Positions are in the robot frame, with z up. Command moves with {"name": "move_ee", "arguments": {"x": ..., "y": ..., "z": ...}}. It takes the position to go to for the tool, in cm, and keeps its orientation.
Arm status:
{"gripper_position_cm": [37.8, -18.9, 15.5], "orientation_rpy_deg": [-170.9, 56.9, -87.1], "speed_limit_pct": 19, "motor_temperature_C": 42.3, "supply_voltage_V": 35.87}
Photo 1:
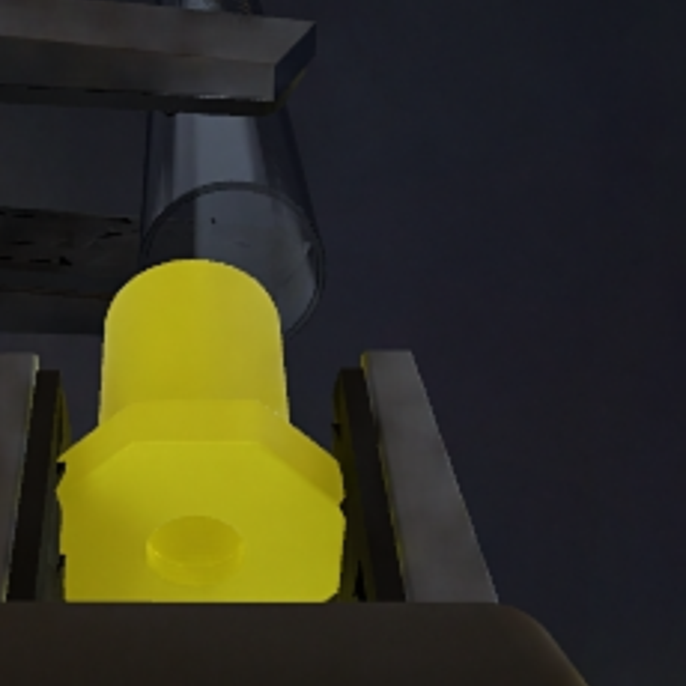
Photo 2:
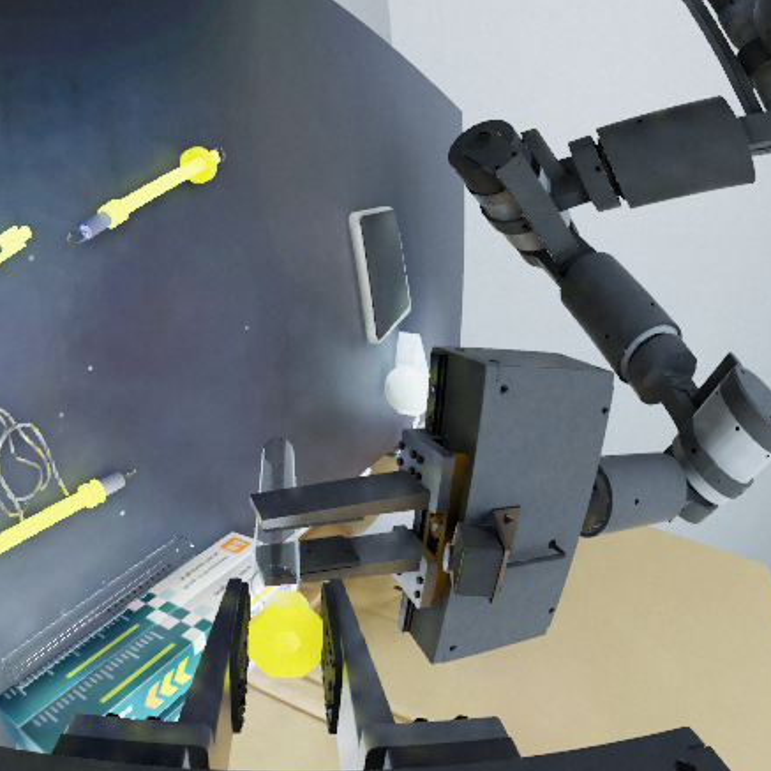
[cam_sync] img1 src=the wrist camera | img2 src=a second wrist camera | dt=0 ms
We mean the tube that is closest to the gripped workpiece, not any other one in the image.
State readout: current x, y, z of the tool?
[37.8, -18.9, 15.5]
